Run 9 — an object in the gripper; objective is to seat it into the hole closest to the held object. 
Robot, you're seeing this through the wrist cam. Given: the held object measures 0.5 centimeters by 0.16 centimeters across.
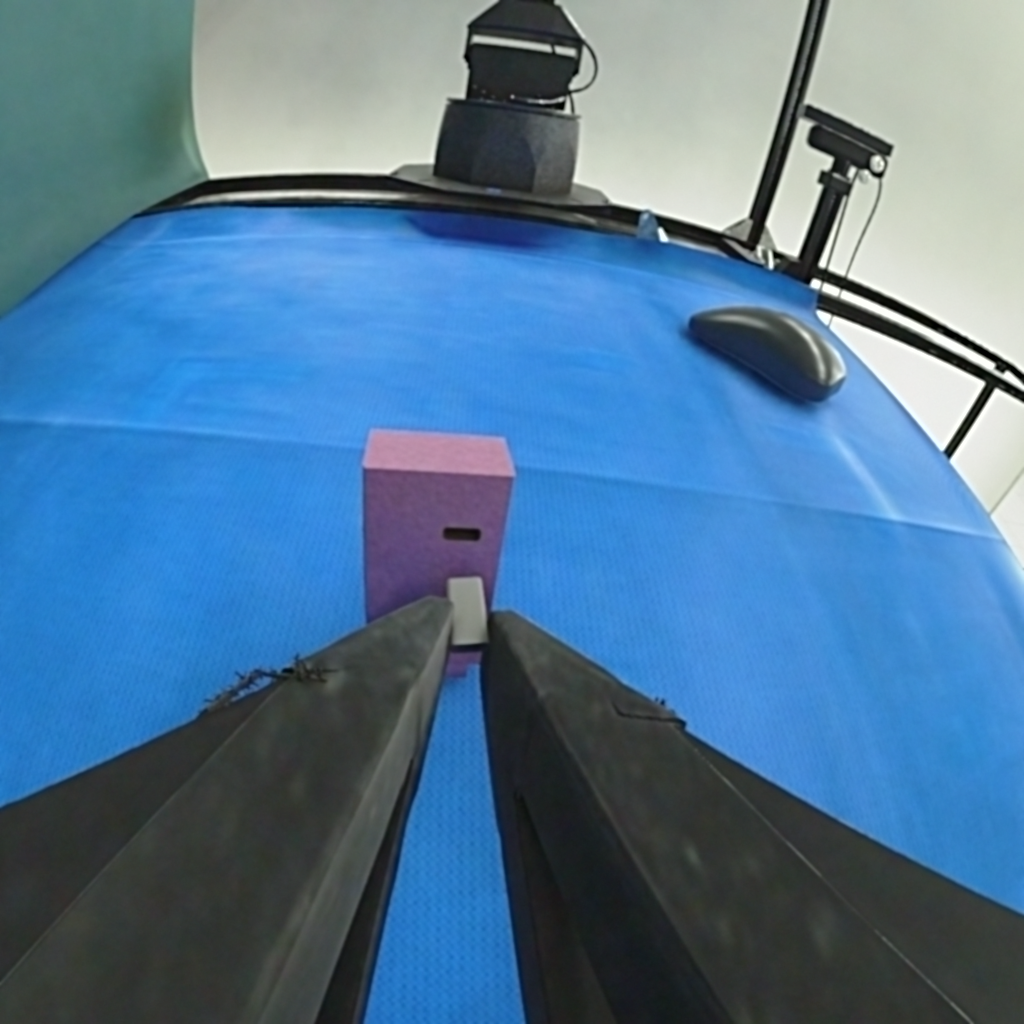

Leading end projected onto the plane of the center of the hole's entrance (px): (460, 550)

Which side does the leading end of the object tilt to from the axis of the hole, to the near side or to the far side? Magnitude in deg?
Far side, 1.2 deg

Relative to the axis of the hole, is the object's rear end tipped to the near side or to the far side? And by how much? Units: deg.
Near side, 1.2 deg
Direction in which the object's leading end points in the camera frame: [-0.13, -0.52, 0.85]
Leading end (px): (463, 582)

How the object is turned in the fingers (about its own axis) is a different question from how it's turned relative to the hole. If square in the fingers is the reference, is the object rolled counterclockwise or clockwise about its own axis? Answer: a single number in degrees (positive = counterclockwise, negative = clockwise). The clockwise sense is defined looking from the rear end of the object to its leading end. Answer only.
+7.4

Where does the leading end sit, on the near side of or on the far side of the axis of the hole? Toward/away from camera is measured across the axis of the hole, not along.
Far side

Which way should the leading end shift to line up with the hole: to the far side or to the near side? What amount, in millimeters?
Near side, 3 mm

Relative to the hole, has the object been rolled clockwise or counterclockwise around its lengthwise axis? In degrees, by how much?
Counterclockwise, 7.2 deg

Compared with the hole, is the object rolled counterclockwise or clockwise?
Counterclockwise

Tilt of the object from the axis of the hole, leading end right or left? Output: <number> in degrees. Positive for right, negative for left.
+0.8
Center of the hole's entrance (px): (462, 534)
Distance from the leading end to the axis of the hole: 3 mm
